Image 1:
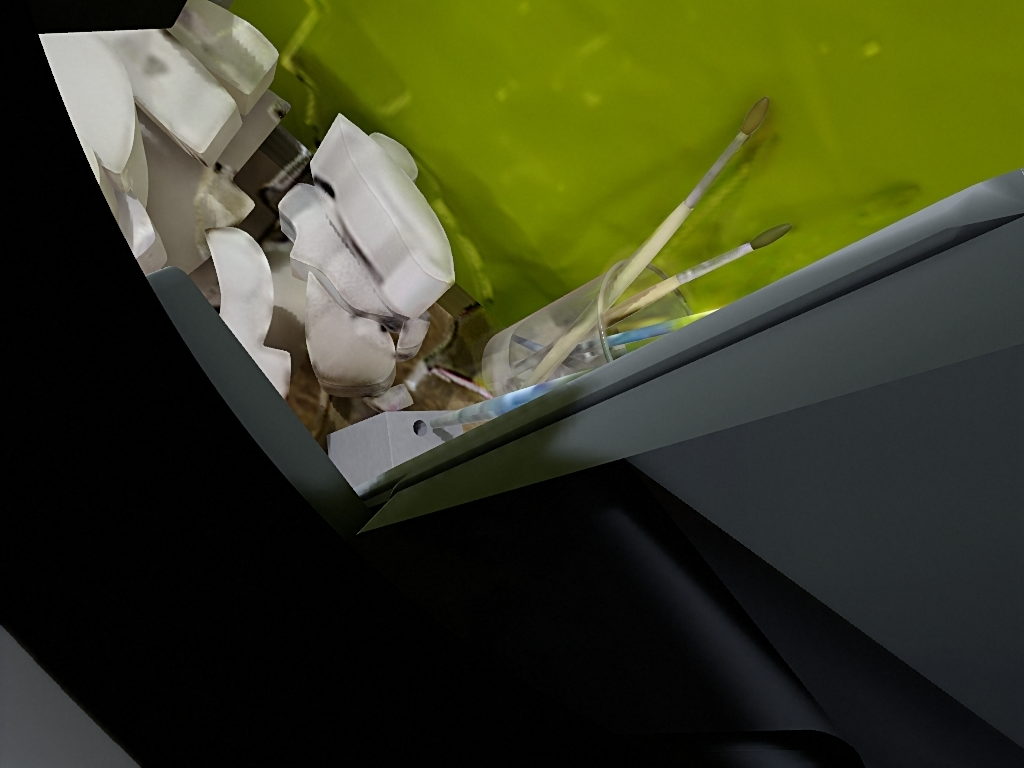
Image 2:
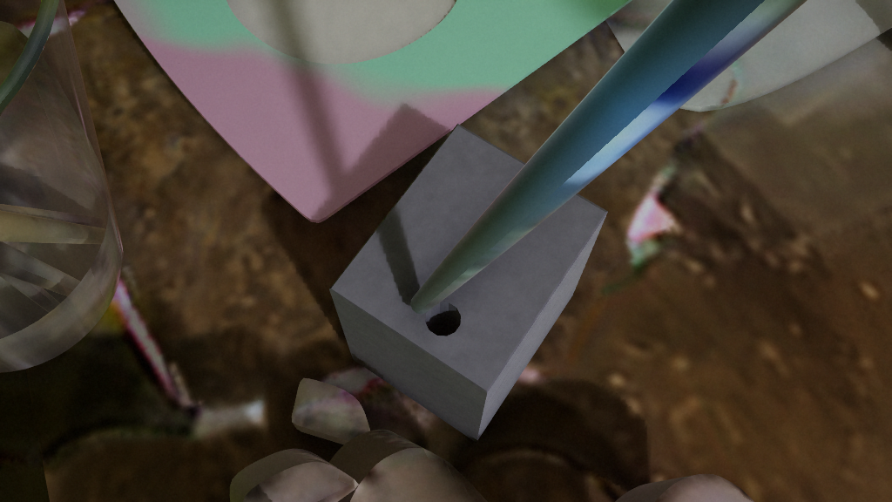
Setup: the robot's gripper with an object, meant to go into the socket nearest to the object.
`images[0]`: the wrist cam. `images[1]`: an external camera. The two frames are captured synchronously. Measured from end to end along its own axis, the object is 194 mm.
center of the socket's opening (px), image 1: (420, 428)
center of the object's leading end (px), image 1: (434, 423)
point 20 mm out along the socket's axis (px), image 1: (453, 417)
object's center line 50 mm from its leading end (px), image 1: (491, 410)
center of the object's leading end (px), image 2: (420, 304)
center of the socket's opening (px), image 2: (443, 318)
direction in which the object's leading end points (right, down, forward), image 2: [-0.29, 0.30, 0.91]
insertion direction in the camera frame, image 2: [-0.01, 0.39, 0.92]
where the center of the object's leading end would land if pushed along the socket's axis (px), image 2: (420, 310)
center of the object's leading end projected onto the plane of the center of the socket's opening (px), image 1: (429, 425)
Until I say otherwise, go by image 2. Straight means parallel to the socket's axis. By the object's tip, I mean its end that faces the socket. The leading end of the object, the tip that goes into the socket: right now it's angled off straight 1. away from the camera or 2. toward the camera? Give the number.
1
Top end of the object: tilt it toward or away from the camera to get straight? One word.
away
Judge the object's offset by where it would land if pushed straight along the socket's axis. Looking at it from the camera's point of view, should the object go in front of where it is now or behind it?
front
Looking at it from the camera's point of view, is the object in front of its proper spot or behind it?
behind
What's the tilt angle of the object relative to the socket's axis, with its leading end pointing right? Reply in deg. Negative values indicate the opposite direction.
-17
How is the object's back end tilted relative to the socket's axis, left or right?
right
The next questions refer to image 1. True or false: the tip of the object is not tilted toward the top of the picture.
False
